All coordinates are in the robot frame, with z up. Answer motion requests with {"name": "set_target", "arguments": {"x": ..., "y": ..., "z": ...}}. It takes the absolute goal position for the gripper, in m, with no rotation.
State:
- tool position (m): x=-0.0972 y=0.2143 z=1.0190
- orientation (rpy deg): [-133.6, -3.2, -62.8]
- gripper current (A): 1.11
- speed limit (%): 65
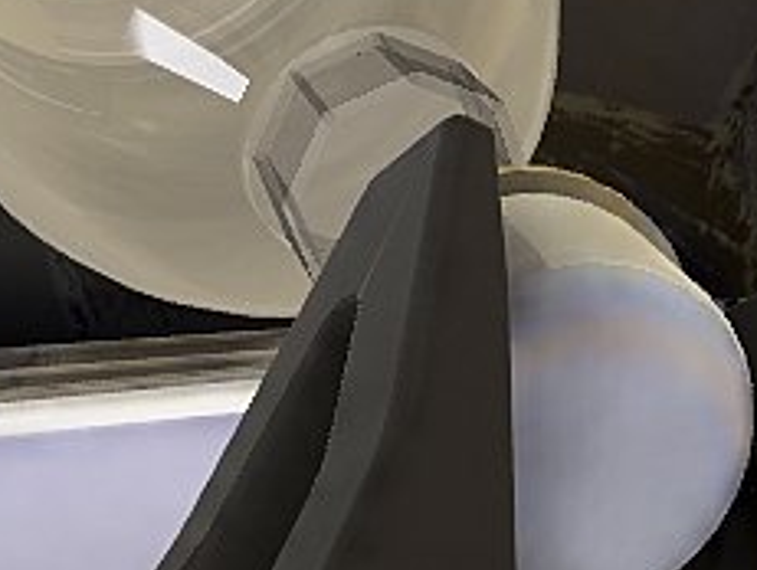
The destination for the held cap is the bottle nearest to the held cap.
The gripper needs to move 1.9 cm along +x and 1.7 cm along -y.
{"name": "set_target", "arguments": {"x": -0.0782, "y": 0.1973, "z": 1.0190}}

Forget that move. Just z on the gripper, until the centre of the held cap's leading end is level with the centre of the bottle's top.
{"name": "set_target", "arguments": {"x": -0.0972, "y": 0.2143, "z": 0.9925}}
